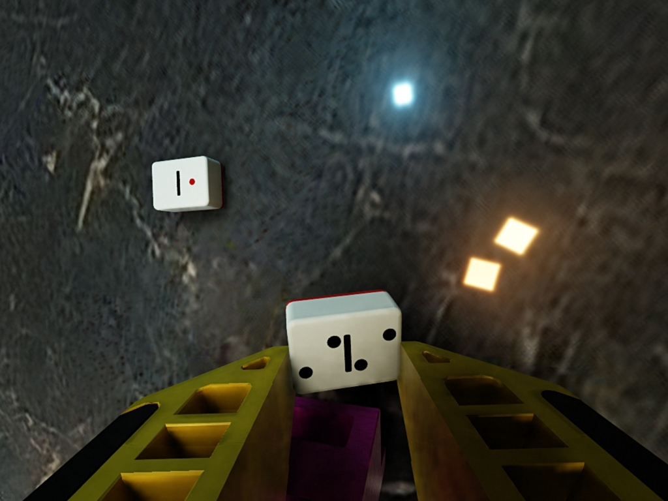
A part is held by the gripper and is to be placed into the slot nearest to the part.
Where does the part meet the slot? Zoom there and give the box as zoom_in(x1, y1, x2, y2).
zoom_in(160, 131, 530, 501)
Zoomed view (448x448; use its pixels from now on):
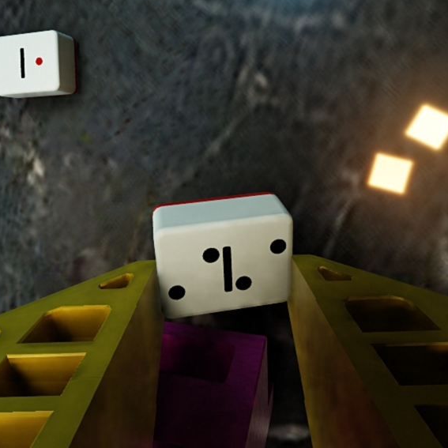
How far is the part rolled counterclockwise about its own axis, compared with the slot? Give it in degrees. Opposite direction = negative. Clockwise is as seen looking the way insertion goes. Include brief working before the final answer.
Across its leading end, its midline runs from (162, 302) to (283, 284)
Matched to the slot, that would run from (166, 285) to (286, 301)
So it's rolled about 24° counterclockwise
Answer: 24
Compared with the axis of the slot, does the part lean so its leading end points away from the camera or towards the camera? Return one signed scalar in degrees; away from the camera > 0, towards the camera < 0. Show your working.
If it were straight, the part would be seen about 57° from end-on
It's seen about 52° from end-on
Its back end leans 57 - 52 = 5° towards the camera, so its leading end points away from the camera
Answer: 5
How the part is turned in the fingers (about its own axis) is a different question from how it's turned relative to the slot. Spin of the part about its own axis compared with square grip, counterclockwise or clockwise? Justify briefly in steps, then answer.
Across its leading end, its midline runs from (162, 302) to (283, 284)
Square in the fingers, that would run from (162, 295) to (286, 290)
So it's rolled about 9° counterclockwise
Answer: Counterclockwise
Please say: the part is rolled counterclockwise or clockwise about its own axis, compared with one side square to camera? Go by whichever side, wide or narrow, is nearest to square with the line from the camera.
Counterclockwise
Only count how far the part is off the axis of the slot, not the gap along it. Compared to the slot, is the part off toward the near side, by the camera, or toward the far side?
Toward the near side, 14.3 mm.
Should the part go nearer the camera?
No
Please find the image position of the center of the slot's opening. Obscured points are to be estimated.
(179, 354)
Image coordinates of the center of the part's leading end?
(224, 293)
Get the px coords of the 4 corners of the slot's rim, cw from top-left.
(141, 330), (236, 345), (225, 383), (119, 364)
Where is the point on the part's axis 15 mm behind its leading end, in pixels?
(221, 236)
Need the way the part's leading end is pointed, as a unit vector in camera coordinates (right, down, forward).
[0.05, 0.95, 0.30]
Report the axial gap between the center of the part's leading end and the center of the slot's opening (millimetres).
27.5
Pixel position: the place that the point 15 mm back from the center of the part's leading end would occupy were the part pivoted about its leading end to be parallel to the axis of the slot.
(221, 233)
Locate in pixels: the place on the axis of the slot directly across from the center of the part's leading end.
(173, 265)
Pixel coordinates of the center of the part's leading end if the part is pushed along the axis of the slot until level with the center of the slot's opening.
(228, 392)
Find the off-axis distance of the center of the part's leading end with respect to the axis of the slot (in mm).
18.8
